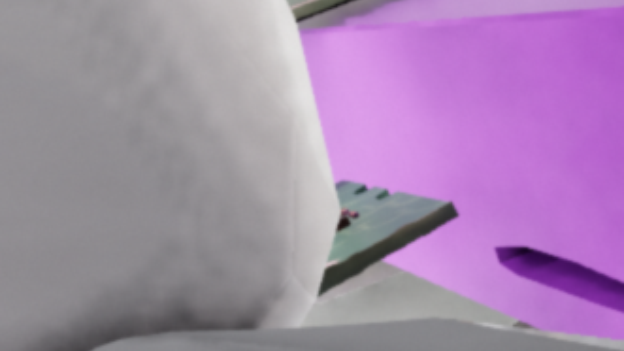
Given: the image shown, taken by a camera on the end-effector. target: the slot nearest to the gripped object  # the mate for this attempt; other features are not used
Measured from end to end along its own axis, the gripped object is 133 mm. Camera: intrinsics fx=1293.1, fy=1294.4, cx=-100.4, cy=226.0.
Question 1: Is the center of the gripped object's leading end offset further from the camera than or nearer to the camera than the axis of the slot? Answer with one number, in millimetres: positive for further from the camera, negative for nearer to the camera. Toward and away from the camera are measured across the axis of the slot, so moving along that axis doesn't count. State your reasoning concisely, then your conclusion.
Leading end at (394, 194), slot at (561, 274)
Gap along the axis ≈ 11.9 mm
Pushed straight in, it lands at (494, 157)
Its miss has a component of 12.3 px further from the camera
Scale that way ≈ 3.54 px/mm
Offset = 12.3 / 3.54 = 3.5 mm
Answer: +3.5

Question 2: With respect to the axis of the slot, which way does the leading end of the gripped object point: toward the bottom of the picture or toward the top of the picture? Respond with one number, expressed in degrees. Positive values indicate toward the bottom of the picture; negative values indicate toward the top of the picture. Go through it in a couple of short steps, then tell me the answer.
Leading end at (394, 194)
10 mm back along its center line: (317, 238)
If it were straight, that would be at (311, 226)
The difference has a component of 13.5 px toward the bottom of the picture
At about 8.84 px/mm, that's 13.5 / 8.84 = 1.5 mm
Its back end leans asin(1.5 / 10) = 9° that way, so its leading end points toward the top of the picture
Answer: -9
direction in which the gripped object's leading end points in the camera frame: [0.87, -0.49, -0.03]
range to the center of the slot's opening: 15.8 cm
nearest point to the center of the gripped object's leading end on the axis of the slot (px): (457, 313)
